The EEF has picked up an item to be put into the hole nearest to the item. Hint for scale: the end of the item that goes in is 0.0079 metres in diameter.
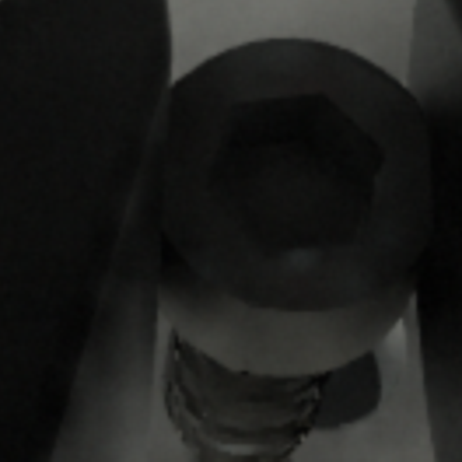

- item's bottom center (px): (239, 392)
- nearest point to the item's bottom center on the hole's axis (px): (330, 313)
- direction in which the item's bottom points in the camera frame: [-0.01, 0.51, 0.86]
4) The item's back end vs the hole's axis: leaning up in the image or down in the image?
up
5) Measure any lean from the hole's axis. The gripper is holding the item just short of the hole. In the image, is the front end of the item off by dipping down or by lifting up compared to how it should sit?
down
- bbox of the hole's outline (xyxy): [236, 259, 403, 427]
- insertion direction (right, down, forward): [0.04, 0.37, 0.93]
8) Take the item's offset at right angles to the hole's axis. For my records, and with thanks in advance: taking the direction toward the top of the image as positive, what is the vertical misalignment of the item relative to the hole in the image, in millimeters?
-3.9 mm
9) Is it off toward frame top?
No
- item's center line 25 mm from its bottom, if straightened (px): (262, 296)
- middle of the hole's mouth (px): (320, 341)
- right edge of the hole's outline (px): (404, 340)
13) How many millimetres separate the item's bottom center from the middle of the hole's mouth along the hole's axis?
Hard to tell from nearly end-on: about 3 to 18 mm. A look from the side would settle it.
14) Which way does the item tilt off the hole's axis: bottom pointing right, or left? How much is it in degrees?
left, 3°
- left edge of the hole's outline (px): (235, 342)
